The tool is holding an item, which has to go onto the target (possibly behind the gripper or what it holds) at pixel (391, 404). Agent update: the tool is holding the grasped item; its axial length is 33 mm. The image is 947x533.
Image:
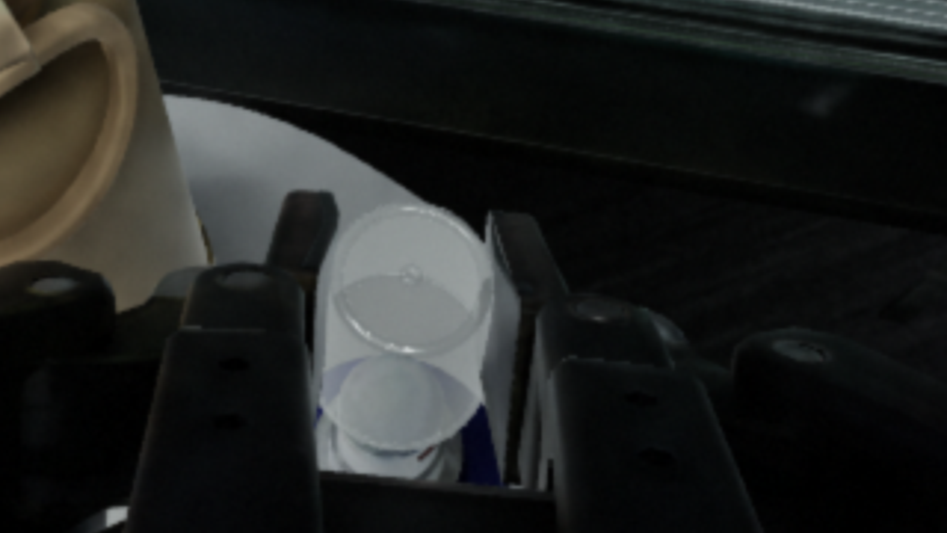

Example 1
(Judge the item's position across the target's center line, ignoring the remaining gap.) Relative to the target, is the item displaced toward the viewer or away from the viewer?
Away from the viewer

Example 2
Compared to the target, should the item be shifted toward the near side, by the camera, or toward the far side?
Toward the near side, 1.9 mm.

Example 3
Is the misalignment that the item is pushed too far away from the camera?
Yes
